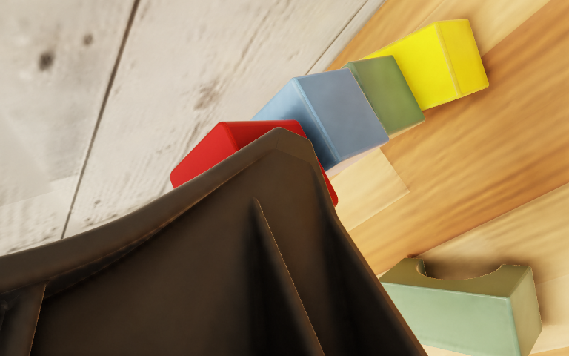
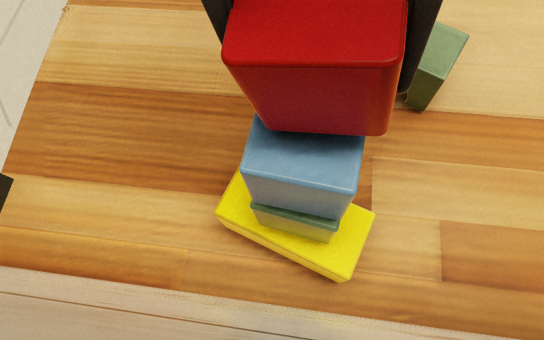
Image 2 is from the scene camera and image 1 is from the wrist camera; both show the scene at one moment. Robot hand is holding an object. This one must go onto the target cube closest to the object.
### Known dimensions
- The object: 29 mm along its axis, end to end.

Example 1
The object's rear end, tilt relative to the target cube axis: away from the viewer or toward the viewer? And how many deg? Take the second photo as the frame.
toward, 6°
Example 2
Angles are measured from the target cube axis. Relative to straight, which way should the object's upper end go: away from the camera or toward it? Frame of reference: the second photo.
Its upper end should go away from the camera.
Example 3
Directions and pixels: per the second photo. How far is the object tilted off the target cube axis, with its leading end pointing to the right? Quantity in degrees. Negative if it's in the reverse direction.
9
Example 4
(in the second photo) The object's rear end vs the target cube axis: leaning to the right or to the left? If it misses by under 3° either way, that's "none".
left
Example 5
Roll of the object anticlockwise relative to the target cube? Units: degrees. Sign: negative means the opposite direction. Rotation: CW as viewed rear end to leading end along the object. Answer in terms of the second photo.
3
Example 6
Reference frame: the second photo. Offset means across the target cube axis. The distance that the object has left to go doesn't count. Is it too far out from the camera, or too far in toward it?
Too far out from the camera, 11 mm.
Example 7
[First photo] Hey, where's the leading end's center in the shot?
(286, 182)
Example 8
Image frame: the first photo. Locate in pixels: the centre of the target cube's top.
(287, 141)
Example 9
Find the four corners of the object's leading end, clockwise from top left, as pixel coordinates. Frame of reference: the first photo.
(240, 164), (297, 115), (342, 203), (277, 243)
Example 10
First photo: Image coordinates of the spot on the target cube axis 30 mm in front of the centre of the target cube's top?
(211, 166)
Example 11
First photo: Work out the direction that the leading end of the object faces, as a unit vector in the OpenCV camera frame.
[0.65, -0.12, 0.75]
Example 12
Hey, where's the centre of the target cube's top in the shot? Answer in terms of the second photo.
(307, 129)
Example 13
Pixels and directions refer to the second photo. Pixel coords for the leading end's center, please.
(329, 78)
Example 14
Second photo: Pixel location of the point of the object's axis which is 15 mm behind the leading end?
(323, 40)
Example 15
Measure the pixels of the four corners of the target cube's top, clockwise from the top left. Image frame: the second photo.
(264, 72), (373, 89), (357, 195), (237, 171)
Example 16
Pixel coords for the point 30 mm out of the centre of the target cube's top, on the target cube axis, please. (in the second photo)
(312, 47)
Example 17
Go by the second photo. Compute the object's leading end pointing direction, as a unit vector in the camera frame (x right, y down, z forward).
[0.24, 0.27, 0.93]
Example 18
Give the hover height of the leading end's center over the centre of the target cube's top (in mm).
6 mm
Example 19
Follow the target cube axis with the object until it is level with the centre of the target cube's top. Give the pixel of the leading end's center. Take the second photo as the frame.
(327, 92)
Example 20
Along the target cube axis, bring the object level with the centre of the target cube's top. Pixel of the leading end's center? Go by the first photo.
(299, 176)
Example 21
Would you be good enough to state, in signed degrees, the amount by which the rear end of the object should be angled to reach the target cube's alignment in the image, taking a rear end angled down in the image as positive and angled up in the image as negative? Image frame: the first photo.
+8°
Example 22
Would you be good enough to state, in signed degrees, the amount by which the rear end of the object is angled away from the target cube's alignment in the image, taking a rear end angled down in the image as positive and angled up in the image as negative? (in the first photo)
-8°
